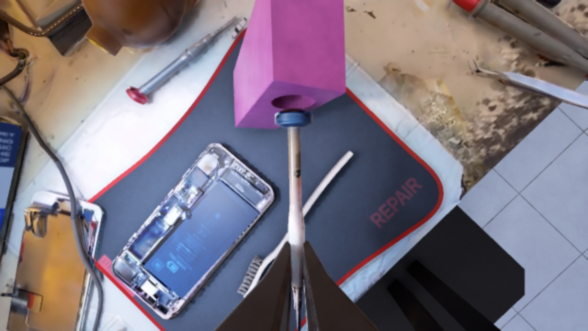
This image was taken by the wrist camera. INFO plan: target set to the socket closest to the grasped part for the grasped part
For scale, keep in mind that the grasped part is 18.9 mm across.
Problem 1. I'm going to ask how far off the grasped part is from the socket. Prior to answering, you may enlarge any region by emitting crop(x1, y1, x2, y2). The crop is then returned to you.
crop(190, 50, 390, 250)
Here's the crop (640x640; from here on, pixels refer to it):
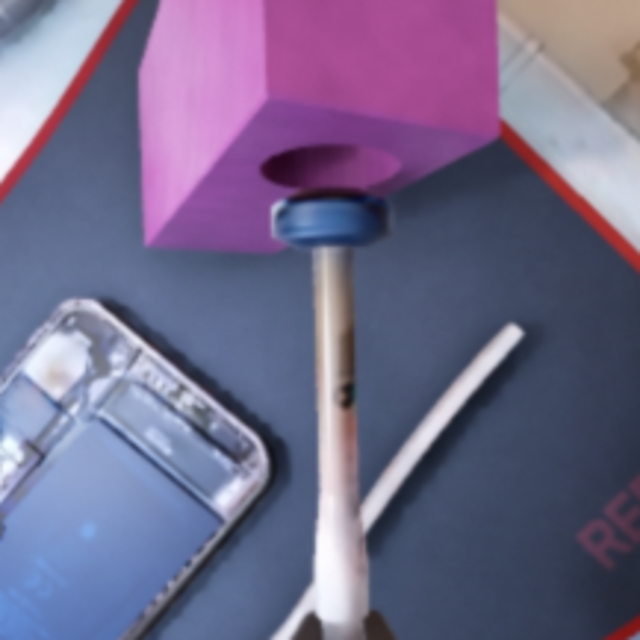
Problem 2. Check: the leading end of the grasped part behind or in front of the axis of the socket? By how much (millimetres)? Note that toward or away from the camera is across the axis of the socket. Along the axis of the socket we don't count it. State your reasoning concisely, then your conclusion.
Leading end at (331, 193), socket at (329, 170)
Gap along the axis ≈ 4.7 mm
Pushed straight in, it lands at (330, 163)
Its miss has a component of 6.6 px toward the viewer
Scale that way ≈ 2.11 px/mm
Offset = 6.6 / 2.11 = 3.1 mm
Answer: 3.1 mm in front
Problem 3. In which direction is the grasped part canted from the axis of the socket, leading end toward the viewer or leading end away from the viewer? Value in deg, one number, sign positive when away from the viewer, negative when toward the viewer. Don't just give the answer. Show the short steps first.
If it were straight, the grasped part would be seen about 74° from end-on
It's seen about 79° from end-on
Its tail end leans 79 - 74 = 5° away from the viewer, so its leading end points toward the viewer
Answer: -5
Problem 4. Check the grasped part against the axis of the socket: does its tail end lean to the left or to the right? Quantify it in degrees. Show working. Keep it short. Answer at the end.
Leading end at (331, 193)
50 mm back along its center line: (337, 504)
If it were straight, that would be at (341, 513)
The difference has a component of 4.1 px to the left
At about 6.23 px/mm, that's 4.1 / 6.23 = 0.7 mm
Its tail end leans asin(0.7 / 50) = 1° that way, so its leading end points to the right
Answer: 1° left
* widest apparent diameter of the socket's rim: 140 px
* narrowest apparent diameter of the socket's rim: 46 px
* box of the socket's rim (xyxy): [259, 144, 399, 190]
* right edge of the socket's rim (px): (399, 168)
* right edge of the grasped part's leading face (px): (387, 192)
